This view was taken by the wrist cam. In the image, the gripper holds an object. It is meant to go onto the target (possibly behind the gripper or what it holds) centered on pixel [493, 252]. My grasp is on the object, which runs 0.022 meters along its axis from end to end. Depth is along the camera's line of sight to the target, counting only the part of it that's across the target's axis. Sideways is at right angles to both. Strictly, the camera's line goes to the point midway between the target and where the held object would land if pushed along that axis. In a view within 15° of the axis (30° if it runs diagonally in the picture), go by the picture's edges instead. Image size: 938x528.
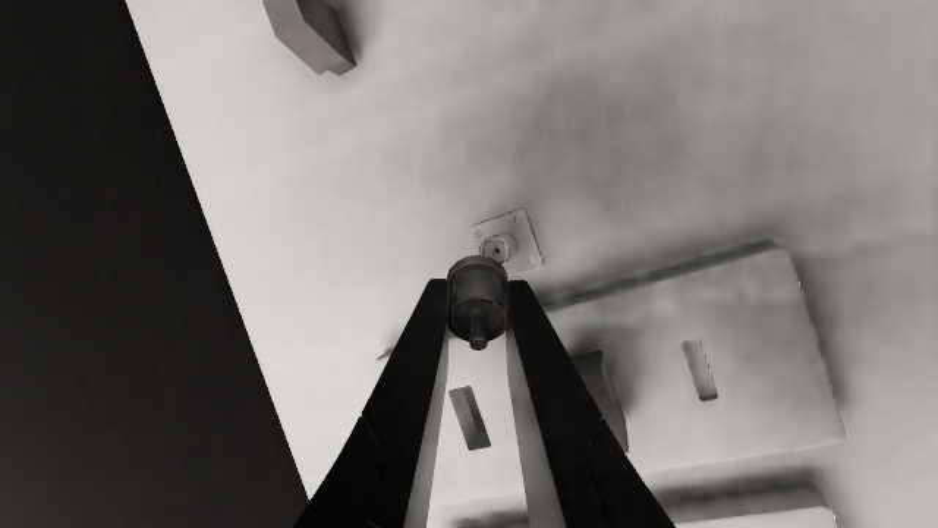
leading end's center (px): (477, 279)
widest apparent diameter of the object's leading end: 61 px
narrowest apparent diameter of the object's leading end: 49 px
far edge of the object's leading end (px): (452, 293)
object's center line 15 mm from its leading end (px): (478, 321)
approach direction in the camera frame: [0.28, -0.14, 0.95]
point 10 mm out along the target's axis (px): (484, 256)
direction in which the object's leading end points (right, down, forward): [0.00, -0.57, 0.82]
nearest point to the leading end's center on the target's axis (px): (484, 257)
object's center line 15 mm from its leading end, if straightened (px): (458, 291)
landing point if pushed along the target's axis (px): (487, 272)

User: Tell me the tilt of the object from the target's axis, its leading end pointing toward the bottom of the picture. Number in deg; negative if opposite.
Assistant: -30.6

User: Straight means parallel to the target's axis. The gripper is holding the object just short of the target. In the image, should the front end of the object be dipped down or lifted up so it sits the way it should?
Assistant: down

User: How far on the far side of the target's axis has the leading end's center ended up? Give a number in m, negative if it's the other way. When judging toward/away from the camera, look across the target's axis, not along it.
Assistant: +0.0043
